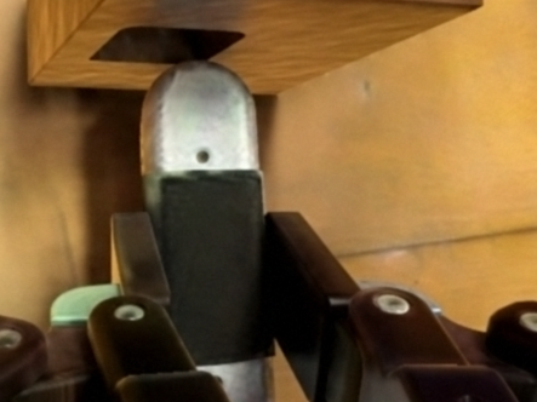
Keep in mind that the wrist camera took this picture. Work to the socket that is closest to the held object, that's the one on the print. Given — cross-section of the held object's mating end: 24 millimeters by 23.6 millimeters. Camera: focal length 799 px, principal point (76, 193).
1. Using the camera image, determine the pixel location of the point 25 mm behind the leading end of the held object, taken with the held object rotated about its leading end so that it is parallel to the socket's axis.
(195, 186)

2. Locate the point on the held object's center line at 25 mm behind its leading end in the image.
(198, 185)

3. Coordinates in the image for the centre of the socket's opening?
(165, 47)

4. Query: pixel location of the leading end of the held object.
(192, 74)

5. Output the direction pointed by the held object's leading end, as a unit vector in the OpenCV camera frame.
[-0.03, -0.98, 0.18]

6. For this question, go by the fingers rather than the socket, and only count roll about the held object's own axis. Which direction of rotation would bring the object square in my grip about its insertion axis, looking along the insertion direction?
Clockwise

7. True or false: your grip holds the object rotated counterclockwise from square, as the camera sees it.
True

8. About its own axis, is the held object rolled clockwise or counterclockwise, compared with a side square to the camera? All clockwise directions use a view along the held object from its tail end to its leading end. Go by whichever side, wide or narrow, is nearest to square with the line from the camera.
Clockwise

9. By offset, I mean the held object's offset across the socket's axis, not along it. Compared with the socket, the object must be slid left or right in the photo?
Left

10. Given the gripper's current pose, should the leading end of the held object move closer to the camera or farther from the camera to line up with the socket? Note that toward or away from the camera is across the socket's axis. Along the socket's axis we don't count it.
Closer

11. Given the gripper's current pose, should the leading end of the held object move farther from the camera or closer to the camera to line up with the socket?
Closer

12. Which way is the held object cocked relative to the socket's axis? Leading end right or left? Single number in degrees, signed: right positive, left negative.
-1

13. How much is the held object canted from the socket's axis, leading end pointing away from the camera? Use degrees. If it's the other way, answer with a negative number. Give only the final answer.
5

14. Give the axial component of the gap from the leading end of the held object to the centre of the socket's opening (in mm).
2

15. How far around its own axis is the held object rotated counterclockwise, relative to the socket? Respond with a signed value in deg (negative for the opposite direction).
18

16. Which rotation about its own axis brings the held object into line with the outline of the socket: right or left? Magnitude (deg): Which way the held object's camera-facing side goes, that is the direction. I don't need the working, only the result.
18° right
